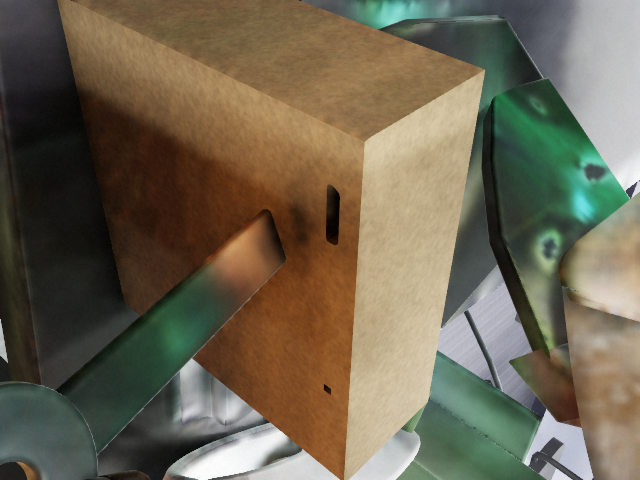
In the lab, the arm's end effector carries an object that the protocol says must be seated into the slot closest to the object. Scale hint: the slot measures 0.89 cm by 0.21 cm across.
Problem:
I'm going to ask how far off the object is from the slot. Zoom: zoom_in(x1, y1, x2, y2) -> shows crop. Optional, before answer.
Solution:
zoom_in(20, 80, 360, 420)
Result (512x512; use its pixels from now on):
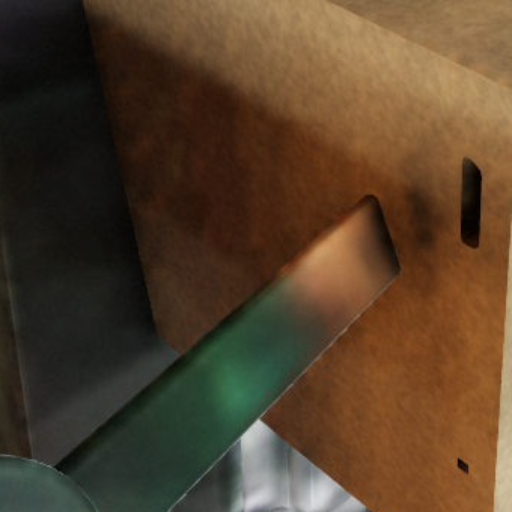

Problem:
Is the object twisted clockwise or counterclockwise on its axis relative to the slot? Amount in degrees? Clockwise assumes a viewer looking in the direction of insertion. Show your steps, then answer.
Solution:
Across its leading end, its midline runs from (373, 191) to (402, 270)
Matched to the slot, that would run from (388, 193) to (387, 267)
So it's rolled about 22° counterclockwise
Answer: counterclockwise, 22 degrees

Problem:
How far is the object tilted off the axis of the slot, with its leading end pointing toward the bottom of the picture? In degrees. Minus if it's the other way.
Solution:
-9

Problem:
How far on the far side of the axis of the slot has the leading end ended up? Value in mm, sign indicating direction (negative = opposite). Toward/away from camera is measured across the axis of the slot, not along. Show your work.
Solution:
Leading end at (388, 231), slot at (470, 205)
Gap along the axis ≈ 2.7 mm
Pushed straight in, it lands at (409, 217)
Its miss has a component of 57.9 px to the far side
Scale that way ≈ 6.82 px/mm
Offset = 57.9 / 6.82 = 8.5 mm
Answer: 8.5

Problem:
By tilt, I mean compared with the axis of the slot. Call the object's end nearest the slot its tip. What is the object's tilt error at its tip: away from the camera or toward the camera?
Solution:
The tip is off by 12° away from the camera.
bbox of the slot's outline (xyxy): [460, 158, 481, 248]
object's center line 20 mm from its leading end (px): (247, 369)
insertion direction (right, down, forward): [0.68, -0.46, 0.57]
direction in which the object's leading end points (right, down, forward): [0.47, -0.51, 0.72]
